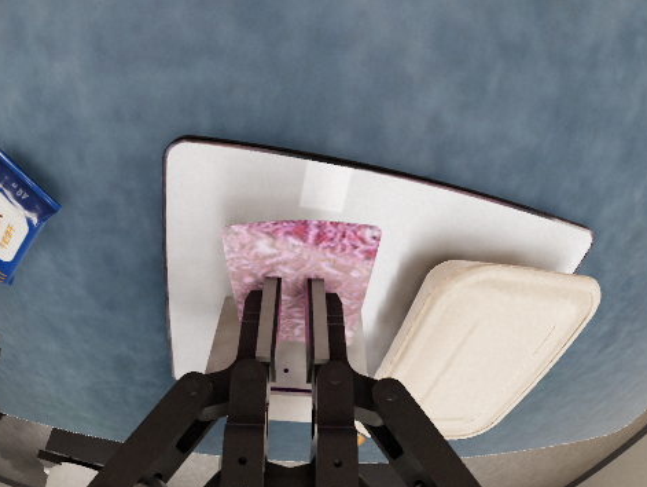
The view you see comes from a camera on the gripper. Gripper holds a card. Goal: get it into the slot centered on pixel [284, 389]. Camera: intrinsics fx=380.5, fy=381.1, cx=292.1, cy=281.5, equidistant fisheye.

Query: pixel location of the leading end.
[297, 342]
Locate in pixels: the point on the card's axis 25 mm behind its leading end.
[298, 317]
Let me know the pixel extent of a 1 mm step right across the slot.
1.8
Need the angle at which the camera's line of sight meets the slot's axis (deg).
33.7
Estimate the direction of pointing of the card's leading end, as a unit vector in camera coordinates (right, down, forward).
[-0.01, 0.60, 0.80]
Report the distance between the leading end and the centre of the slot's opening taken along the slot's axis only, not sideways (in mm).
21.1
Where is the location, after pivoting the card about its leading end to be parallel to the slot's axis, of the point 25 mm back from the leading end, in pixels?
[298, 308]
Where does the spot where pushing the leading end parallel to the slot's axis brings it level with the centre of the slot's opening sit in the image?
[296, 366]
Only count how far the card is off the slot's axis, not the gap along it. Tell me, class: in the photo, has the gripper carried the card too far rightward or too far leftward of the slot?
It has carried it too far rightward.
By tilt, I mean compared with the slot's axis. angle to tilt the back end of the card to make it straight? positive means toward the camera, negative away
-13.4°
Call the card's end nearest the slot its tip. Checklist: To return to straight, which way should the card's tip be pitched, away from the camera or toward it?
The tip should be pitched 13.4° toward the camera.
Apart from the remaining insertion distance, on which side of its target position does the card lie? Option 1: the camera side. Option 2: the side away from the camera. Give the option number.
2
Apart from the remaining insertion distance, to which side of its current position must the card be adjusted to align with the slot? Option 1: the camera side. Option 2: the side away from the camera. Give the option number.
1
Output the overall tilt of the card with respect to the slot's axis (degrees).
13.4
